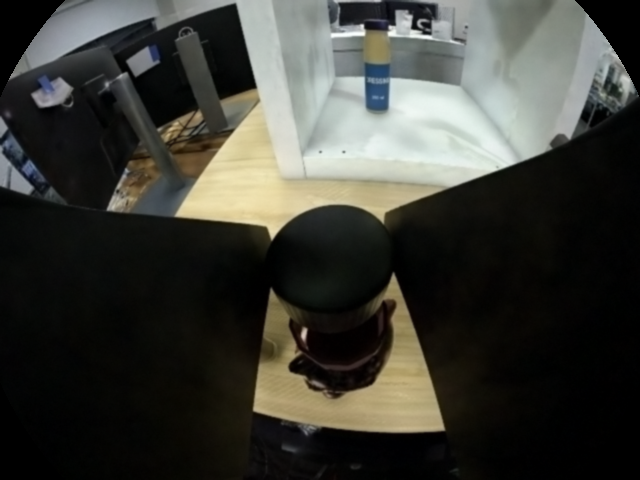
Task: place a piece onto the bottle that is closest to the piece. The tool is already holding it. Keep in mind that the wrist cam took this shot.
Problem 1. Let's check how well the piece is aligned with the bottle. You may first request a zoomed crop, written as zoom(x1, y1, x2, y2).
zoom(190, 160, 430, 400)
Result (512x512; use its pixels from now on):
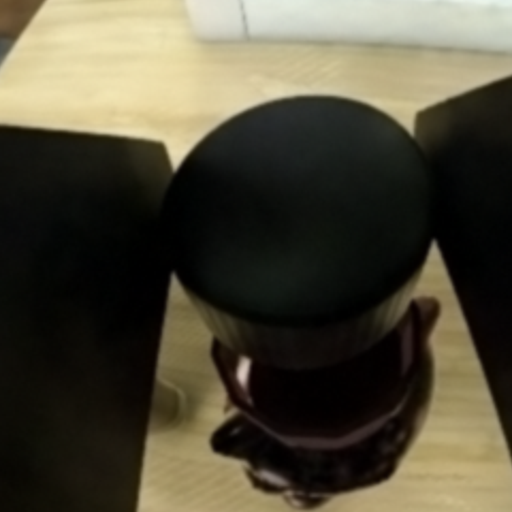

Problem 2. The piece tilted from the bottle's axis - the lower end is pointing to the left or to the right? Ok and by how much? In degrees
0°

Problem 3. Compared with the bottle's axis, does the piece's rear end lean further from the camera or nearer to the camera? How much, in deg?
nearer, 1°

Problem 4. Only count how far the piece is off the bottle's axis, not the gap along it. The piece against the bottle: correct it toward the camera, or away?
toward the camera

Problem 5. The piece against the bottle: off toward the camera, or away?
away
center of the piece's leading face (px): (303, 254)
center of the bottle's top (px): (315, 333)
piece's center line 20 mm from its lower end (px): (294, 187)
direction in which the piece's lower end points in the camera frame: [0.10, 0.57, 0.81]
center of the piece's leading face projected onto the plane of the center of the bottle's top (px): (304, 263)
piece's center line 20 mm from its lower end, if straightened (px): (292, 185)
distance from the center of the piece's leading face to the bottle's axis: 12.7 mm
